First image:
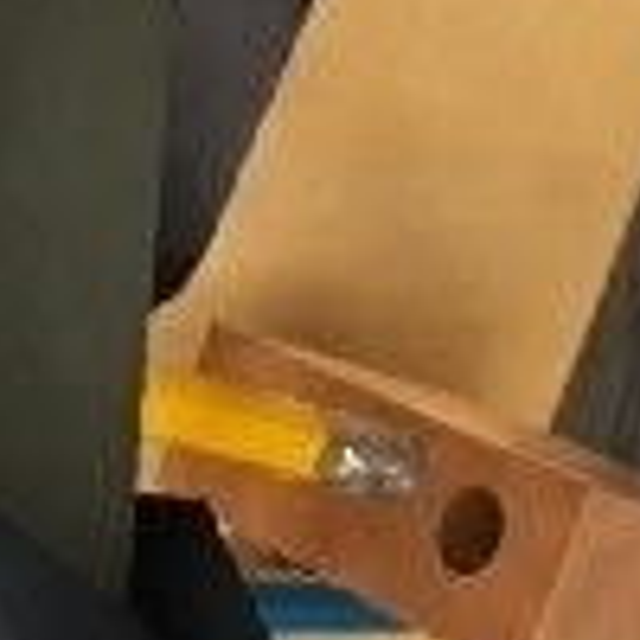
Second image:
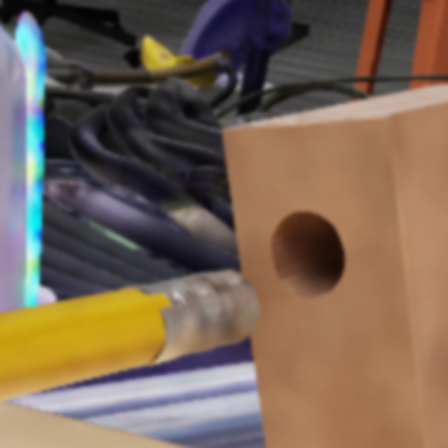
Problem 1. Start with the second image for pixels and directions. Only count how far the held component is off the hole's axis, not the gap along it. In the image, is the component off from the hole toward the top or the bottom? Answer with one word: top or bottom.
bottom
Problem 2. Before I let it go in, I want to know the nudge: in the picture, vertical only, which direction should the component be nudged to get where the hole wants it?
Up
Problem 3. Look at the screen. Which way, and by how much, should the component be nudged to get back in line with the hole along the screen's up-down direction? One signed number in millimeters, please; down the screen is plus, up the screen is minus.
-3 mm
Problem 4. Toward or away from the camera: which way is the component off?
Away from the camera
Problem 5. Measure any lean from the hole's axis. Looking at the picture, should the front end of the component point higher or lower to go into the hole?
higher
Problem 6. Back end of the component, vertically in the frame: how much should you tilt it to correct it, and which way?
4°, down
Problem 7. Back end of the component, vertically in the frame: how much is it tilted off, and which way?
4°, up
